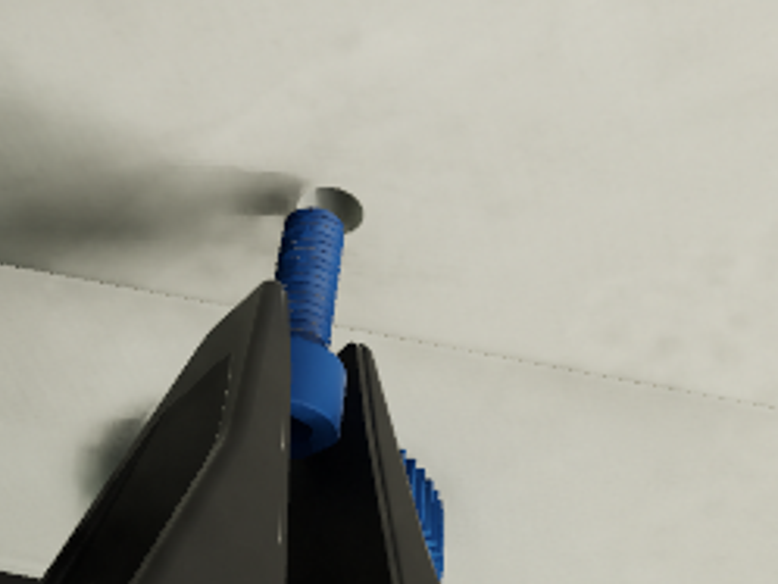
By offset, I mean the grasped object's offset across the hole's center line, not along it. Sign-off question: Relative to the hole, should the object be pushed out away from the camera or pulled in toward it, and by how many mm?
Out away from the camera, 3 mm

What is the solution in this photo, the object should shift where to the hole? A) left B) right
B

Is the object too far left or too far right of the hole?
left

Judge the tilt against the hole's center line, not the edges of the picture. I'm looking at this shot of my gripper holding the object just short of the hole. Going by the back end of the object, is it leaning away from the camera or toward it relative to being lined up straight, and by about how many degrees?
Away from the camera, 6°

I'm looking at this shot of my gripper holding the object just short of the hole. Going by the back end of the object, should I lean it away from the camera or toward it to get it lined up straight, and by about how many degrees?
Toward the camera, 6°
